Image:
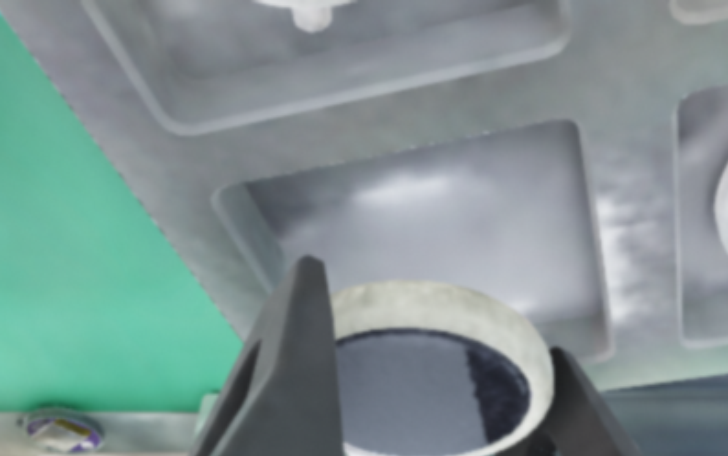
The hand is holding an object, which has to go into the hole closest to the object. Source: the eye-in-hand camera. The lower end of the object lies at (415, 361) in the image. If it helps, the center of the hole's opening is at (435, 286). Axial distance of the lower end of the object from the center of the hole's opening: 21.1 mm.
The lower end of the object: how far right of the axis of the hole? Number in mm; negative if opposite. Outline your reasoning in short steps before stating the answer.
Leading end at (415, 361), hole at (435, 286)
Gap along the axis ≈ 21.1 mm
Pushed straight in, it lands at (416, 267)
Its miss has a component of 19.5 px left
Scale that way ≈ 5.42 px/mm
Offset = 19.5 / 5.42 = 3.6 mm
Answer: -3.6
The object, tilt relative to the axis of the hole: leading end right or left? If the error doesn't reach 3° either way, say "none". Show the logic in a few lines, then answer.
Leading end at (415, 361)
10 mm back along its center line: (412, 411)
If it were straight, that would be at (414, 412)
The difference has a component of 2.5 px left
At about 6.21 px/mm, that's 2.5 / 6.21 = 0.4 mm
Its rear end leans asin(0.4 / 10) = 2° that way, so its leading end points right
Answer: none
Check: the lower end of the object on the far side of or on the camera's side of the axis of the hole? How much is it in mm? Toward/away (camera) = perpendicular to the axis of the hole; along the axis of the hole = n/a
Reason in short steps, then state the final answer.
Leading end at (415, 361), hole at (435, 286)
Gap along the axis ≈ 21.1 mm
Pushed straight in, it lands at (416, 267)
Its miss has a component of 18.8 px towards the camera
Scale that way ≈ 3.57 px/mm
Offset = 18.8 / 3.57 = 5.3 mm
Answer: Camera's side, 5.3 mm
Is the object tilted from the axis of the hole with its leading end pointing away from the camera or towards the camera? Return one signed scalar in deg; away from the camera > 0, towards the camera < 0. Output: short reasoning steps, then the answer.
If it were straight, the object would be seen about 55° from end-on
It's seen about 54° from end-on
Its rear end leans 55 - 54 = 1° towards the camera, so its leading end points away from the camera
Answer: 1
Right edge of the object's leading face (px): (548, 366)
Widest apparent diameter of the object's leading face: 267 px
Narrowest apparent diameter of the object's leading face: 158 px
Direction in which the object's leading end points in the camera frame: [0.04, -0.81, 0.59]
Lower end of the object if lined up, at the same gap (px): (436, 379)
